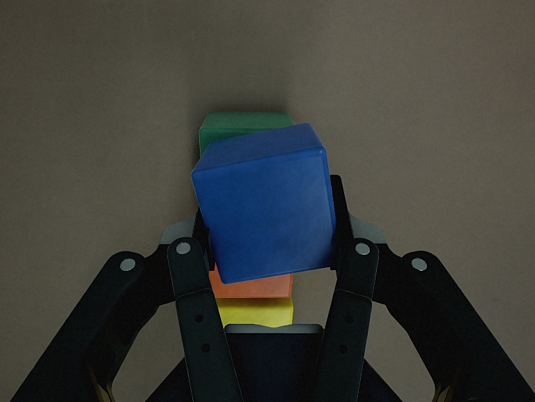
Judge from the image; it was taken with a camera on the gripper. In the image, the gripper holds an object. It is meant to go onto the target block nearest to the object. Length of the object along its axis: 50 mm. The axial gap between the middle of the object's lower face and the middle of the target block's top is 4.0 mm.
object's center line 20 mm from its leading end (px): (269, 193)
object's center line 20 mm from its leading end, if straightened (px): (271, 194)
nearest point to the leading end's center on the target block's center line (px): (249, 180)
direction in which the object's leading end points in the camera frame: [0.00, -0.38, 0.92]

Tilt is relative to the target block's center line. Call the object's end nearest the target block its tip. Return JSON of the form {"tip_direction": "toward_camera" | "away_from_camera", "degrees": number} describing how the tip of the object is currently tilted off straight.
{"tip_direction": "away_from_camera", "degrees": 2}

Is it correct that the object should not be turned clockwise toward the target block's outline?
No

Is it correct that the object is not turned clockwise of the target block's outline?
Yes
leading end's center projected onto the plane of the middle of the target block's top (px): (268, 176)

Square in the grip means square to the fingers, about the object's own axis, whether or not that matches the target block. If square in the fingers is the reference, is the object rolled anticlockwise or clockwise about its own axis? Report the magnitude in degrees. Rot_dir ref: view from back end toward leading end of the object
11 deg anticlockwise
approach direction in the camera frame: [-0.06, -0.40, 0.91]
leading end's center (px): (268, 179)
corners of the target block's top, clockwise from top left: (198, 129), (300, 129), (295, 220), (203, 221)

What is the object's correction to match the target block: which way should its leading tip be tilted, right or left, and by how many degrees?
Left, 3 degrees
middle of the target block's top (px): (249, 177)
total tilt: 4 deg
